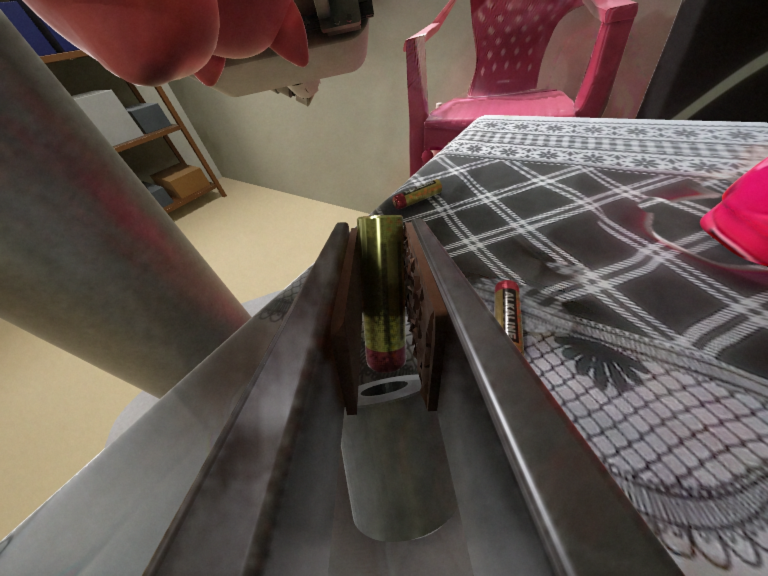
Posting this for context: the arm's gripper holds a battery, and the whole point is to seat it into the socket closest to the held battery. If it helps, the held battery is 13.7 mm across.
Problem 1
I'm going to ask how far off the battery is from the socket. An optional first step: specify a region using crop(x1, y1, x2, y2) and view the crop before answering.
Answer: crop(280, 230, 480, 430)
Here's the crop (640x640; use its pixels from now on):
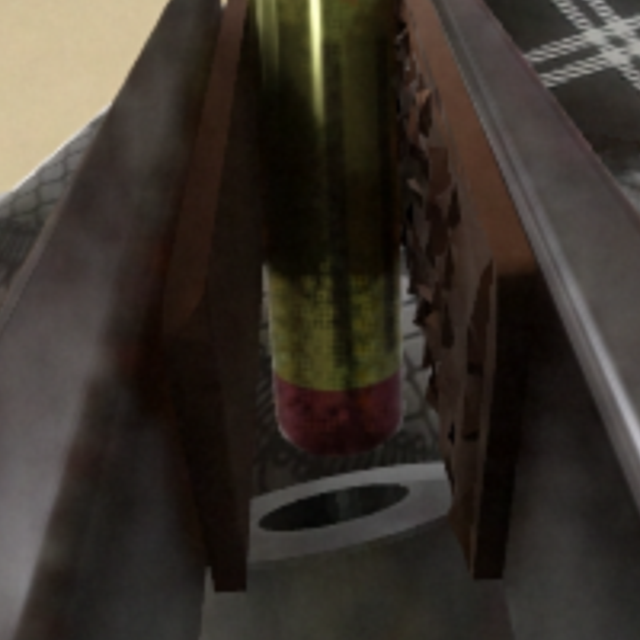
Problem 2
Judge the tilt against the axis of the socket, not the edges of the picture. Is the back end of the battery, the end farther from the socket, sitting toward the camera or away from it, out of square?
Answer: Toward the camera
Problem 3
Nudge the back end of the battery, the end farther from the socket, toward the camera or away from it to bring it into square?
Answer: Away from it
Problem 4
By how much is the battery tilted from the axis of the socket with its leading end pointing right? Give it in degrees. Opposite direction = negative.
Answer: -8
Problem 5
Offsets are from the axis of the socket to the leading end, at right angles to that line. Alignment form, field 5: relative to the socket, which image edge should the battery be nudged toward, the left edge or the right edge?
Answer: Left edge
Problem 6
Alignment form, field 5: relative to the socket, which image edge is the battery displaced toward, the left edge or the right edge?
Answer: Right edge
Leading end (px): (341, 437)
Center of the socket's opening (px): (333, 505)
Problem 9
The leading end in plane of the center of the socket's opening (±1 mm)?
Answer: No
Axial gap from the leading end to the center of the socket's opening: 7 mm
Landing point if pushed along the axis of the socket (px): (354, 501)
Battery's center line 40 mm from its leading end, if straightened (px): (269, 84)
